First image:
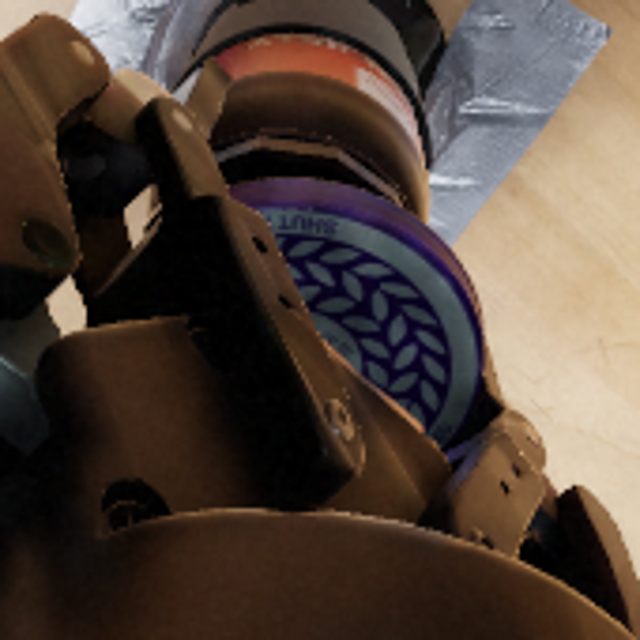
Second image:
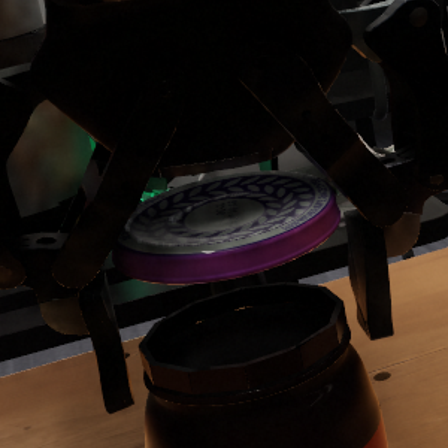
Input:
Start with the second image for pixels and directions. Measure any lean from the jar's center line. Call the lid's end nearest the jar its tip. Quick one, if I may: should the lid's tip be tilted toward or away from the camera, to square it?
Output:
Toward
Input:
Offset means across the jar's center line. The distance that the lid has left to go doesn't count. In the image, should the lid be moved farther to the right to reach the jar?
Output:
No
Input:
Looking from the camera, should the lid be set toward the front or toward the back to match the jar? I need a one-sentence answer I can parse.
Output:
It should be set toward the front.
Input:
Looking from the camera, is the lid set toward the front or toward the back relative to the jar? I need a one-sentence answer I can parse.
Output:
It is set toward the back.
